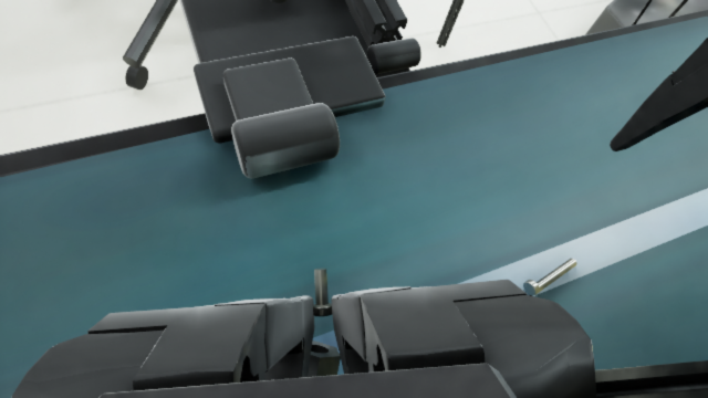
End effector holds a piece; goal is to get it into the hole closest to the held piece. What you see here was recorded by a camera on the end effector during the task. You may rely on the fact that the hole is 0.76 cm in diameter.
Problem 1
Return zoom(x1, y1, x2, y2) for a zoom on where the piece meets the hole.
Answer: zoom(240, 240, 380, 380)
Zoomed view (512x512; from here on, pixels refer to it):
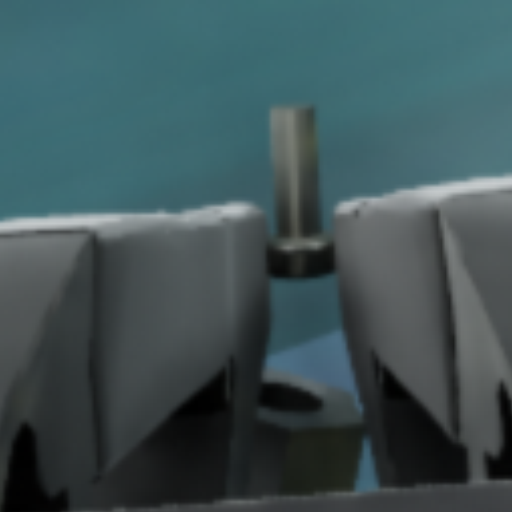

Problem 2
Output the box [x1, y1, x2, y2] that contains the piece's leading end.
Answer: [263, 261, 341, 281]

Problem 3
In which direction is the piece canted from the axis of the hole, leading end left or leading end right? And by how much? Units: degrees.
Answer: Right, 14.4°

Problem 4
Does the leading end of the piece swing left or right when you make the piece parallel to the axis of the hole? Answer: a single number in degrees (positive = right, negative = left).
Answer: -14.4

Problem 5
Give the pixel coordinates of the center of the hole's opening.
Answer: (280, 396)

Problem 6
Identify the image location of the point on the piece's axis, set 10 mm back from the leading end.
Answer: (296, 155)

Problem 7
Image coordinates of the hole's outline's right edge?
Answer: (324, 405)

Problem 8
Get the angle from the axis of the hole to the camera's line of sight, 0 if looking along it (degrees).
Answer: 72.9°

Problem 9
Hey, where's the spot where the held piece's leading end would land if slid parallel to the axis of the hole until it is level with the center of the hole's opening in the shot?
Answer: (278, 395)

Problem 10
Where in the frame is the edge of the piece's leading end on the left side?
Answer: (263, 273)

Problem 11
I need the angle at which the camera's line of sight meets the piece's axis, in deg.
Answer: 76.4°

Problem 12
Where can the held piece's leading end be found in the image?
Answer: (302, 271)
